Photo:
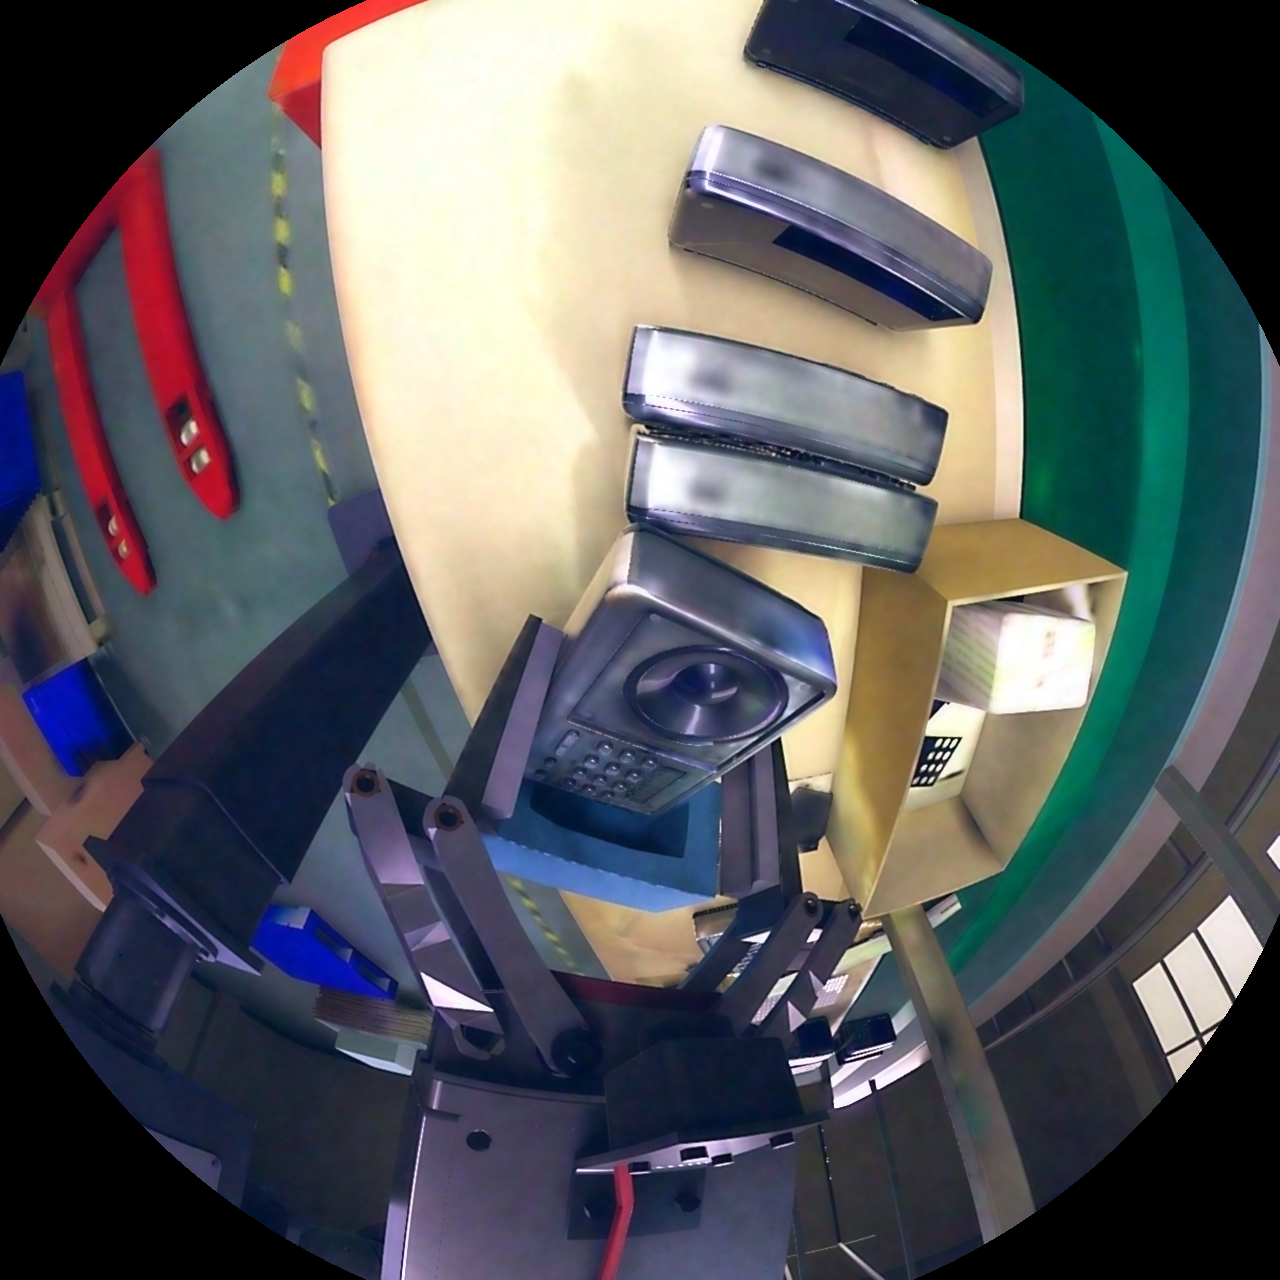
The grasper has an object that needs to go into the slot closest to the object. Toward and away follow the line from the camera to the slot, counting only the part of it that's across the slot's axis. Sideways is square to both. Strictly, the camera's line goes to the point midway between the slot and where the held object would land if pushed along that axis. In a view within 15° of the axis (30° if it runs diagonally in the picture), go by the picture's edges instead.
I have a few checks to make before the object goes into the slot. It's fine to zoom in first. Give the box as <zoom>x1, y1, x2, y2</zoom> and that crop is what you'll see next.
<zoom>220, 540, 780, 1100</zoom>
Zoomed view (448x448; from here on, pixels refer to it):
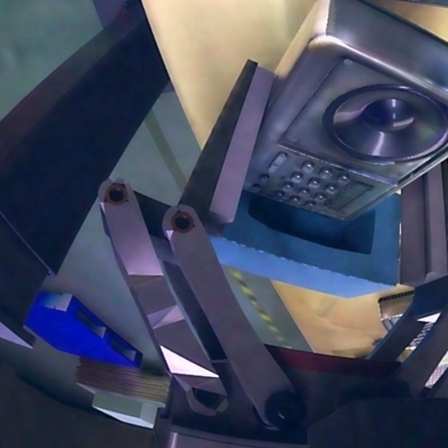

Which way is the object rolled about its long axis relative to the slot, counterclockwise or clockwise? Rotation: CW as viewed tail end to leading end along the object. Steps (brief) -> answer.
Across its leading end, its midline runs from [234, 162] to [345, 199]
Matched to the slot, that would run from [235, 160] to [345, 201]
So it's rolled about 2° counterclockwise
Final answer: Counterclockwise

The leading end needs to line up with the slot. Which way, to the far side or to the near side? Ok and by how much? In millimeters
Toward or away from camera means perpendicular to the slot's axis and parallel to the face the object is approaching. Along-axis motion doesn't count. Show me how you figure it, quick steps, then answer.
Leading end at [292, 182], slot at [316, 212]
Gap along the axis ≈ 1.3 mm
Pushed straight in, it lands at [291, 183]
Its miss has a component of 1.8 px to the near side
Scale that way ≈ 1.61 px/mm
Offset = 1.8 / 1.61 = 1.1 mm
Final answer: Far side, 1.1 mm

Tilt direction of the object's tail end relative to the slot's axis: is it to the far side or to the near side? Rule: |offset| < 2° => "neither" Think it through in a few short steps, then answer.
If it were straight, the object would be seen about 32° from end-on
It's seen about 31° from end-on
Its tail end leans 32 - 31 = 1° to the near side, so its leading end points to the far side
Final answer: neither

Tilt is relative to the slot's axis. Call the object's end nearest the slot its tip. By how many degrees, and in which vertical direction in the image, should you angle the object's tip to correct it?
2° up

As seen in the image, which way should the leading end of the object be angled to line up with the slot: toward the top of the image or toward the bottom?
top

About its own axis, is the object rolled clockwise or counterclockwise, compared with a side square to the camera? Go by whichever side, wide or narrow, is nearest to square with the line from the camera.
Counterclockwise

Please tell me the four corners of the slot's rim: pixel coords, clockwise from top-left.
[260, 161], [376, 205], [371, 259], [244, 219]

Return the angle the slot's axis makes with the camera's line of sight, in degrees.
32°

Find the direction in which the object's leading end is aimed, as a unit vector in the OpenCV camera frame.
[-0.45, 0.58, 0.68]
